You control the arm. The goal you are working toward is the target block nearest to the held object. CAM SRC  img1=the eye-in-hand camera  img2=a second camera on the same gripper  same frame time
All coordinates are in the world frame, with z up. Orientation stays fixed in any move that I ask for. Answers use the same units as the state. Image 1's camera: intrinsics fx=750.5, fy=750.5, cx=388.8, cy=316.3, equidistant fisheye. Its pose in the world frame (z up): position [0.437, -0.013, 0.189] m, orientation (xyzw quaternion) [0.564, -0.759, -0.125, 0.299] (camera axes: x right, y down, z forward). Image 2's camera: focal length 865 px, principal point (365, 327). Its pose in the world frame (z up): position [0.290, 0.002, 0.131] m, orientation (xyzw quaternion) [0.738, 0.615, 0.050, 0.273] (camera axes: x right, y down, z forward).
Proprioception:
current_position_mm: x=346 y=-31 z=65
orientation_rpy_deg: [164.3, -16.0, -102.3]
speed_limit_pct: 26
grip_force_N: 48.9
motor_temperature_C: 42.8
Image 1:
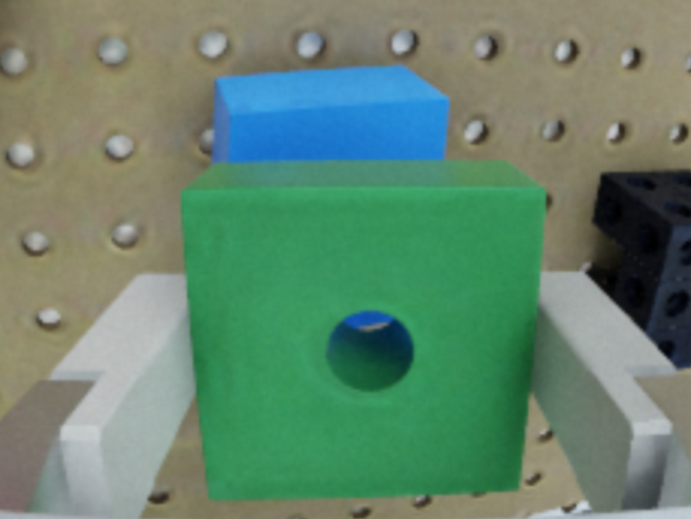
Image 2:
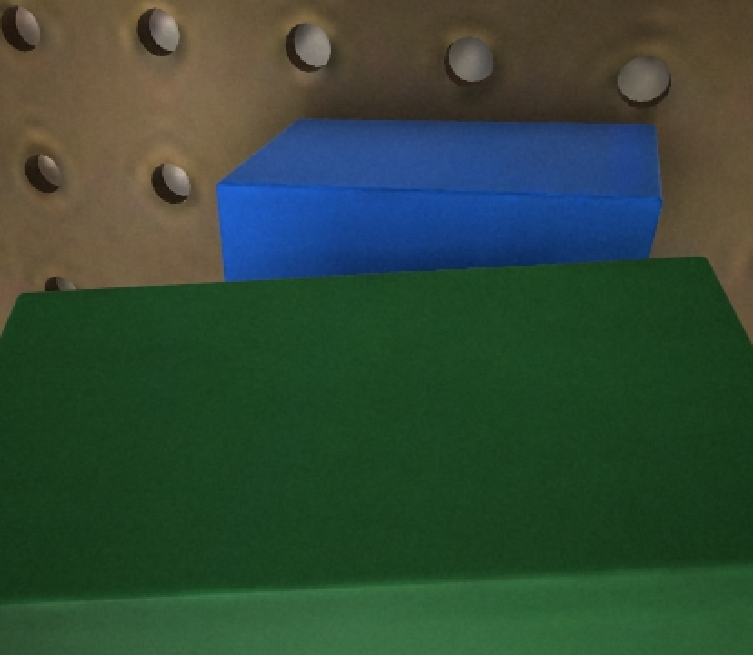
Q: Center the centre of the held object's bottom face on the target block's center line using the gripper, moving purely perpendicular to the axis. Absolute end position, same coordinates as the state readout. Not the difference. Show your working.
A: Now at x=346 y=-31 z=65
Move by x=5 y=-1 z=0
x: 346 + 5 = 351
y: -31 - 1 = -32
z: 65 + 0 = 65
So: x=351 y=-32 z=65
